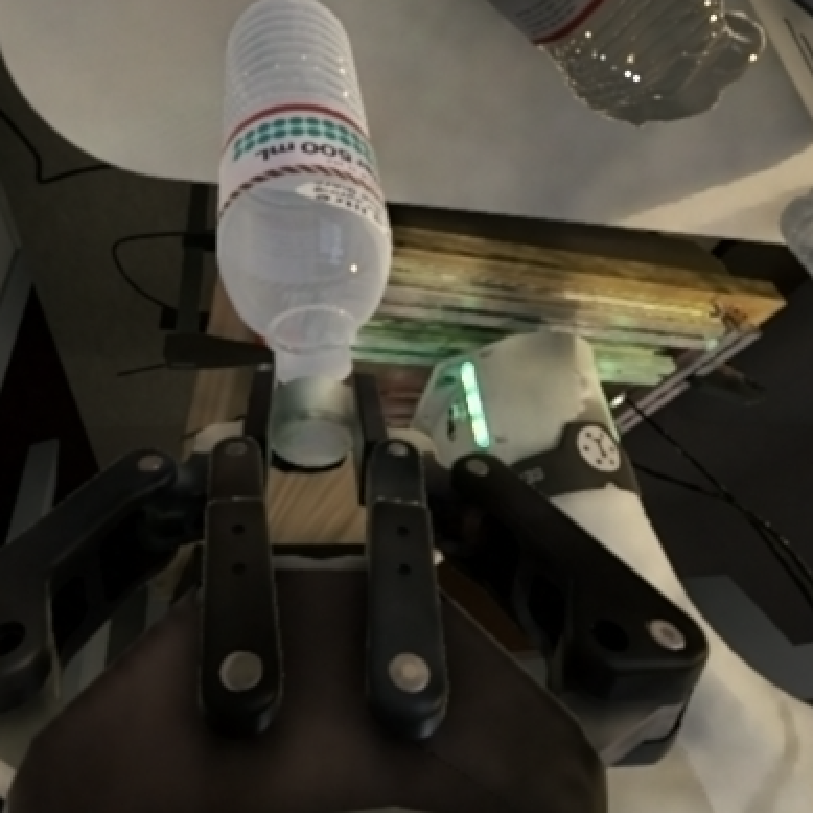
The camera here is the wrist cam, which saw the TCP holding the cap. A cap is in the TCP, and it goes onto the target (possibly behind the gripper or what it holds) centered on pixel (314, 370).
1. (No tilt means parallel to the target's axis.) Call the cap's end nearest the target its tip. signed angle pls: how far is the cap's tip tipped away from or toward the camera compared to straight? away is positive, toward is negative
+13°

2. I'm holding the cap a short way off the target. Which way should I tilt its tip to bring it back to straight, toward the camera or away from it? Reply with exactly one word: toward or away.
toward

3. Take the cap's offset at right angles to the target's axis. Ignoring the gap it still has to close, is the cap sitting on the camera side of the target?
No

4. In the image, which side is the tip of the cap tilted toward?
Right

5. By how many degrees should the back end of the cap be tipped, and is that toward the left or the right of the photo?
5°, toward the right.

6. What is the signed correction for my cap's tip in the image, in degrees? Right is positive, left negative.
-5°
